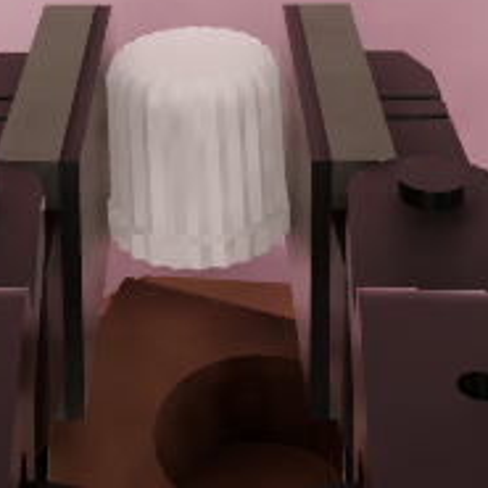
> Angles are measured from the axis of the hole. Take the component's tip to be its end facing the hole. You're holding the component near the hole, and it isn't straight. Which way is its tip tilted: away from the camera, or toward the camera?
toward
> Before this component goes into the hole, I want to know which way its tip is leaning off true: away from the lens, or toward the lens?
Toward the lens
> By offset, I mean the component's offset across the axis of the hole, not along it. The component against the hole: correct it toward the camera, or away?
toward the camera
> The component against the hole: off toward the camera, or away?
away
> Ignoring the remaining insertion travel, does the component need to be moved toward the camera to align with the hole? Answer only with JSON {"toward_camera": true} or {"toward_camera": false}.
{"toward_camera": true}
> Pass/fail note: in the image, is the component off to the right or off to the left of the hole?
Off to the left
